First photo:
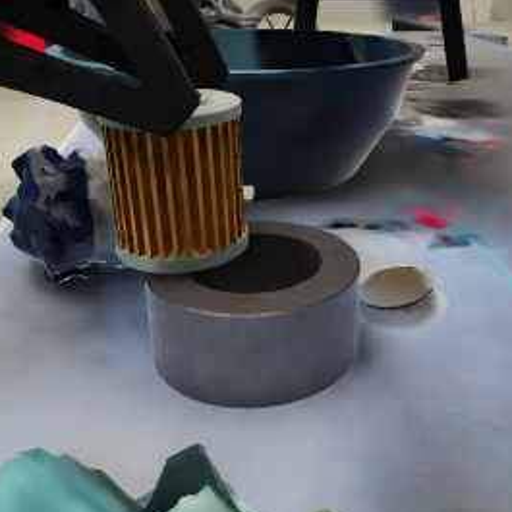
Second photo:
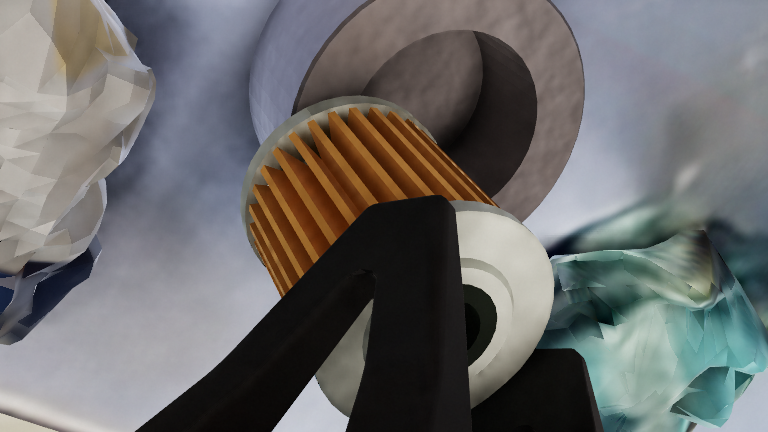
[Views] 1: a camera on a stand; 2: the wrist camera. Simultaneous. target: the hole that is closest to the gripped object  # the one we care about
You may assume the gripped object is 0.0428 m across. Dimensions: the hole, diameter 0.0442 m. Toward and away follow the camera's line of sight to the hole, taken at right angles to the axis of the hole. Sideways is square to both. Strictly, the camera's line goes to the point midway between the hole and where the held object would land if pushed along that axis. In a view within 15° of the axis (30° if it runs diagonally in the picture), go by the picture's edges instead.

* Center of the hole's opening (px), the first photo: [254, 260]
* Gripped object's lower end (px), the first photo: [183, 243]
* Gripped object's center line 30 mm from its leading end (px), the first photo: [175, 157]
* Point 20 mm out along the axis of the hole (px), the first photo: [251, 202]
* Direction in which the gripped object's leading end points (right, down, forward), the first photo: [0.00, 0.93, 0.38]
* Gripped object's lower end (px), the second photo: [342, 193]
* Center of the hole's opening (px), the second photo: [445, 132]
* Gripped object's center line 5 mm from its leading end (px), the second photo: [351, 204]
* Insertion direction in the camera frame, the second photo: [-0.37, -0.47, 0.80]
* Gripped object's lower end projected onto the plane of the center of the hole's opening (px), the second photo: [339, 188]
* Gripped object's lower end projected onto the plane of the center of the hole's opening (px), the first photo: [184, 249]
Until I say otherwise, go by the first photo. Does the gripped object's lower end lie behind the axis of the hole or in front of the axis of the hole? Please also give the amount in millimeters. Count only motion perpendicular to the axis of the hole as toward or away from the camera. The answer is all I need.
Behind, 12.2 mm
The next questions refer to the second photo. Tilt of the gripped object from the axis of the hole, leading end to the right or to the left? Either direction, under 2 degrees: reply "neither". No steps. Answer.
neither
